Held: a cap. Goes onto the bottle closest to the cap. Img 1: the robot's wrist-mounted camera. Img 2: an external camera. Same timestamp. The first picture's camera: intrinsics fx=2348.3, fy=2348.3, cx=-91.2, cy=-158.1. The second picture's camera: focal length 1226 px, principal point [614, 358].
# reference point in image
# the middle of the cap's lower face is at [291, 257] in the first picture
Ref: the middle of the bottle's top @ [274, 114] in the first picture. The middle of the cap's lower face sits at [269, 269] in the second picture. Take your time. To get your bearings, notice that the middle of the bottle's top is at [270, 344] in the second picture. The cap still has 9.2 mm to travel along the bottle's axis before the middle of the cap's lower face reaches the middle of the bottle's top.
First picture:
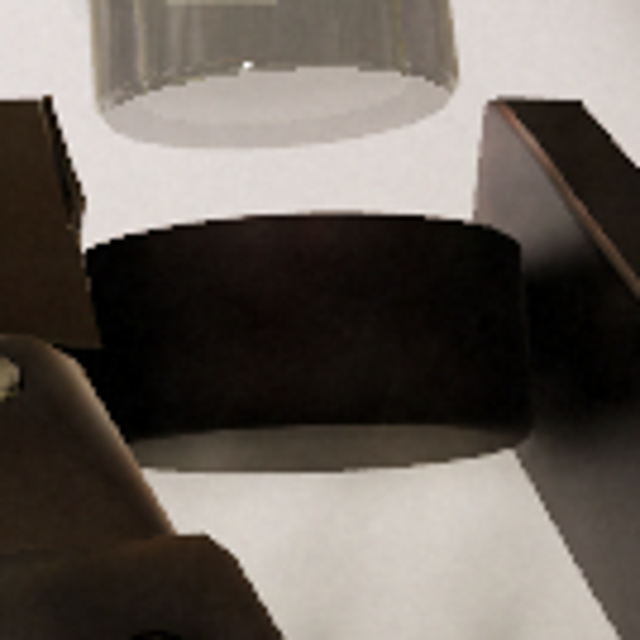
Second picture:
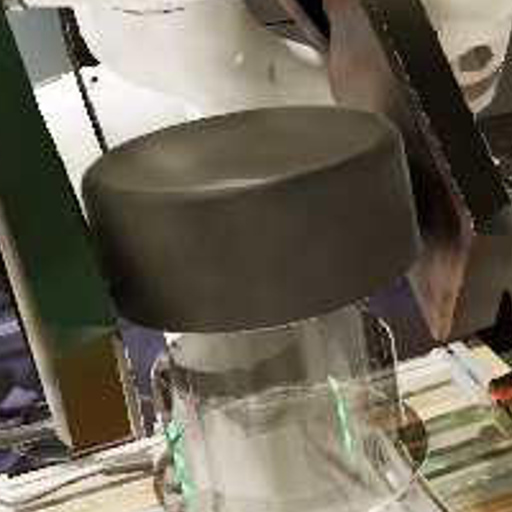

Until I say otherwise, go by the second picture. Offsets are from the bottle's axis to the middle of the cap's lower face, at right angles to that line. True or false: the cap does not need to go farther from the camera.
False

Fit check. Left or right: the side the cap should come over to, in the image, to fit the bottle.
Left

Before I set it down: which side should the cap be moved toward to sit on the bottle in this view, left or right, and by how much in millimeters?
Left, 1 millimeter
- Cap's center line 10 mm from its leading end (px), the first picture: [302, 408]
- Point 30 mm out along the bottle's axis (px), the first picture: [311, 577]
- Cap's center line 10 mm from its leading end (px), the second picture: [248, 172]
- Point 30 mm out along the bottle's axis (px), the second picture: [208, 55]
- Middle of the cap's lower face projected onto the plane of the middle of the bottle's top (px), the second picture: [287, 352]
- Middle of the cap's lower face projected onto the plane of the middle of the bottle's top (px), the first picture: [280, 124]

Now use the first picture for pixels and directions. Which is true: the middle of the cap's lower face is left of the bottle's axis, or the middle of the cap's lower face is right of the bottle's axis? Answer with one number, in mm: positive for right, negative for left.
0
